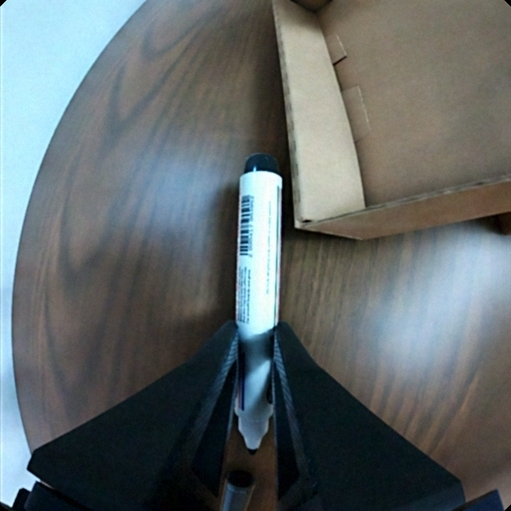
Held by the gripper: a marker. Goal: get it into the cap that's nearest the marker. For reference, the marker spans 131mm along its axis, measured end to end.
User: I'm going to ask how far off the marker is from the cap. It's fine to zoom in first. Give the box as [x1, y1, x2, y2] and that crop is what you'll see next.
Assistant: [190, 381, 320, 511]
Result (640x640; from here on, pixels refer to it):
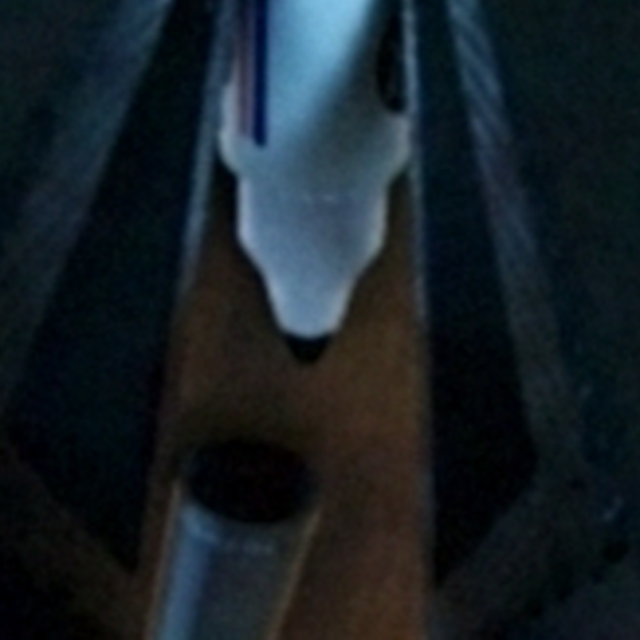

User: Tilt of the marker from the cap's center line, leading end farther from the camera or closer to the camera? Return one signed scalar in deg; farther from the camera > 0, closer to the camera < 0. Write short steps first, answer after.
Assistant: If it were straight, the marker would be seen about 51° from end-on
It's seen about 45° from end-on
Its back end leans 51 - 45 = 6° closer to the camera, so its leading end points farther from the camera
=> +6

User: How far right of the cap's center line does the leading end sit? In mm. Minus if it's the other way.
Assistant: +2.5

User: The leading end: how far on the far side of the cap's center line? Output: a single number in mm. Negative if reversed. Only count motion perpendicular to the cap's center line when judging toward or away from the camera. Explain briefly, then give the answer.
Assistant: Leading end at (307, 362), cap at (251, 481)
Gap along the axis ≈ 21.7 mm
Pushed straight in, it lands at (270, 502)
Its miss has a component of 16.7 px closer to the camera
Scale that way ≈ 6.01 px/mm
Offset = 16.7 / 6.01 = 2.8 mm
=> -2.8
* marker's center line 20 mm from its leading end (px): (312, 212)
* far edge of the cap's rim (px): (261, 443)
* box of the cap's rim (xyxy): [187, 441, 314, 522]
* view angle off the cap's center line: 45 degrees
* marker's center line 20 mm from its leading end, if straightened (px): (346, 203)
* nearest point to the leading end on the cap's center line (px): (285, 341)
